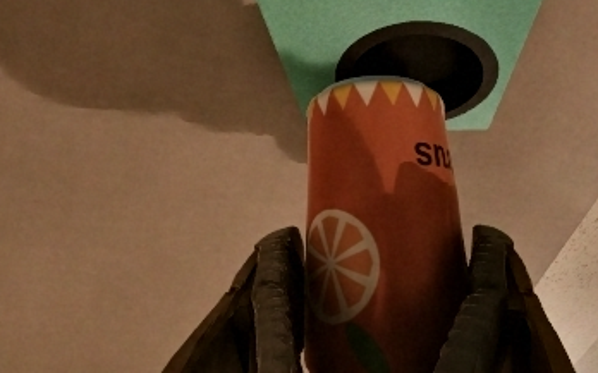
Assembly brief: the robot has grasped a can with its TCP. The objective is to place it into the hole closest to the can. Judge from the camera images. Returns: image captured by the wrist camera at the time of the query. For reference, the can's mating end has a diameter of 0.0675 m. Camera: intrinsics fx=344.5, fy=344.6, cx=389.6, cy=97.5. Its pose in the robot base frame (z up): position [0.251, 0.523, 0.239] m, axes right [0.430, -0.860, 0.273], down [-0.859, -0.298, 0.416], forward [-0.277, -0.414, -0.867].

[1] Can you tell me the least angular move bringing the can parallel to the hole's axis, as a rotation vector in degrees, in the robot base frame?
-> [-9, 10, -6]
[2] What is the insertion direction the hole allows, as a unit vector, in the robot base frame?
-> [0.53, 0.00, -0.85]
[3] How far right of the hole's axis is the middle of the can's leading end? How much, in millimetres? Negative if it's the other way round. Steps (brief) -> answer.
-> Leading end at (375, 97), hole at (416, 82)
Gap along the axis ≈ 9.3 mm
Pushed straight in, it lands at (375, 83)
Its miss has a component of 40.9 px left
Scale that way ≈ 1.91 px/mm
Offset = 40.9 / 1.91 = 21.4 mm
=> -21.4
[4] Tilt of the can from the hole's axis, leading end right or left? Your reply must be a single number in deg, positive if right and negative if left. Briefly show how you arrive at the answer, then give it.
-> Leading end at (375, 97)
50 mm back along its center line: (381, 199)
If it were straight, that would be at (372, 193)
The difference has a component of 7.8 px right
At about 2.27 px/mm, that's 7.8 / 2.27 = 3.4 mm
Its back end leans asin(3.4 / 50) = 4° that way, so its leading end points left
=> -4
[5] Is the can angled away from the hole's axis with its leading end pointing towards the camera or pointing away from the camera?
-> towards
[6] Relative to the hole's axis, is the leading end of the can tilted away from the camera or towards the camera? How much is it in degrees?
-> 14° towards
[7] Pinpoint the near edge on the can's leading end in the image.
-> (372, 73)
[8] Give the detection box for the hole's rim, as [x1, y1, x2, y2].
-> [350, 34, 482, 117]
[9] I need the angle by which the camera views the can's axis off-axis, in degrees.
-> 68
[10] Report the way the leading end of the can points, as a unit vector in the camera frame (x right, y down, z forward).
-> [-0.08, -0.92, 0.38]
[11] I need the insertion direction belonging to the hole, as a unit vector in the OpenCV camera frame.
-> [0.00, -0.81, 0.59]
